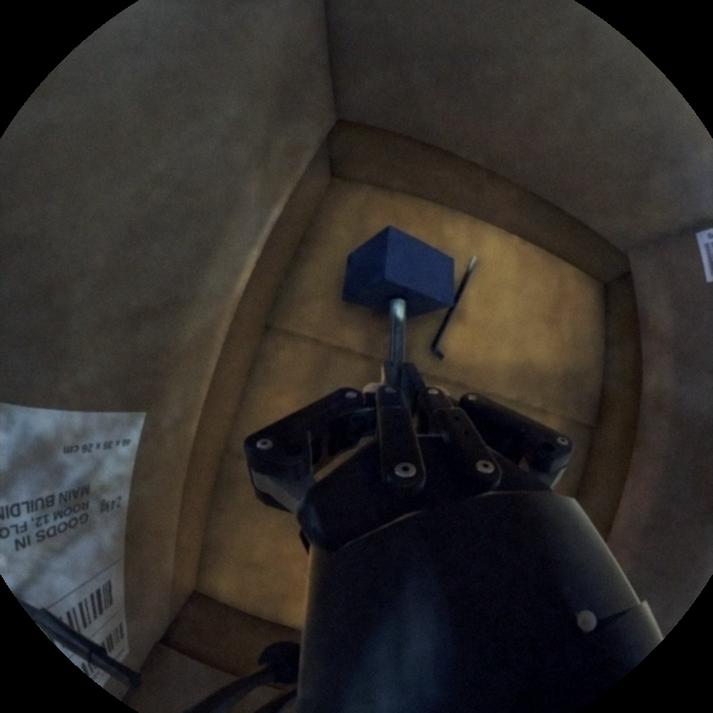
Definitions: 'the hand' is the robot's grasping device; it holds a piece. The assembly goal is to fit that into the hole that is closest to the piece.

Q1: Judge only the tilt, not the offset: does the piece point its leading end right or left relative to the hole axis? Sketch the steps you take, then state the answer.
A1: Leading end at (397, 301)
30 mm back along its center line: (396, 345)
If it were straight, that would be at (394, 345)
The difference has a component of 2.9 px right
At about 1.57 px/mm, that's 2.9 / 1.57 = 1.8 mm
Its tail end leans asin(1.8 / 30) = 3° that way, so its leading end points left
=> left
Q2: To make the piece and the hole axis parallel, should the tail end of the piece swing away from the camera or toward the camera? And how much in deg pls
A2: 0°
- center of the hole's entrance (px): (398, 298)
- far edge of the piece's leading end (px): (397, 303)
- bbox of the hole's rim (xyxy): [387, 294, 408, 302]
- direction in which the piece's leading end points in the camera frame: [0.05, -0.99, 0.16]
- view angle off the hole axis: 69°
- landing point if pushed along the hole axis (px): (397, 299)
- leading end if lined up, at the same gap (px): (398, 300)
